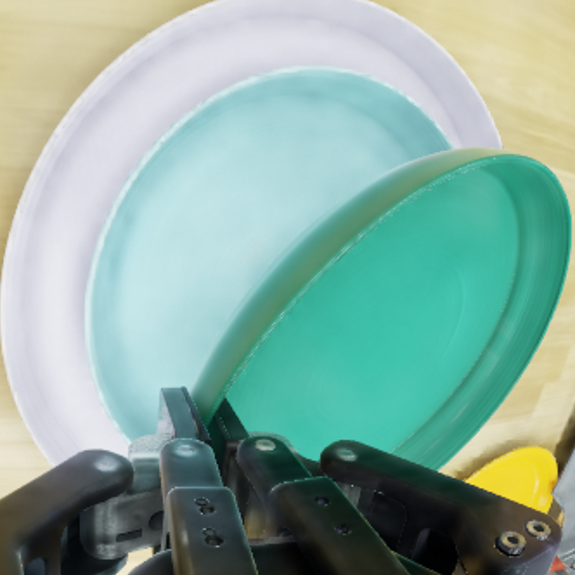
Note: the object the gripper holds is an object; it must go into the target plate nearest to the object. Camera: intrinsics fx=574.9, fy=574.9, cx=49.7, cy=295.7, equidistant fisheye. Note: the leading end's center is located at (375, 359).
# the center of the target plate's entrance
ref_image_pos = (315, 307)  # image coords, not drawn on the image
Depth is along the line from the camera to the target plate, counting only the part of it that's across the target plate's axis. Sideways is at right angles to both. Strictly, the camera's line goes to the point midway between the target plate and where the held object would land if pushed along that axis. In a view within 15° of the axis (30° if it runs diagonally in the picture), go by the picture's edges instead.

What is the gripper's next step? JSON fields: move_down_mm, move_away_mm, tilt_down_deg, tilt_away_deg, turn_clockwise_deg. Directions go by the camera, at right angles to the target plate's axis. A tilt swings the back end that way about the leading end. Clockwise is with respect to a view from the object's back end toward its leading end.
{"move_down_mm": -1.2, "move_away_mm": -18.9, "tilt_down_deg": -7, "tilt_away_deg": -16, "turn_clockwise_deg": 0}
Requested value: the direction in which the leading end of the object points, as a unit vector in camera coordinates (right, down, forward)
[-0.24, -0.56, 0.79]
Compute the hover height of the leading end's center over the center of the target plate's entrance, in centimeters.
2.5 cm
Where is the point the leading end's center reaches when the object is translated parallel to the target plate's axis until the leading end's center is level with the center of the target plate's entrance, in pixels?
(341, 332)
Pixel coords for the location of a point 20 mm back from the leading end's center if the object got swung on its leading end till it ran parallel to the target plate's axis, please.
(405, 383)
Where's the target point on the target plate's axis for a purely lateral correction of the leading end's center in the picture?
(349, 333)
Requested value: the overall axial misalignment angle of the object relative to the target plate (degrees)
17°
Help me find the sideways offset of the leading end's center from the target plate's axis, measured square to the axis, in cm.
1.9 cm
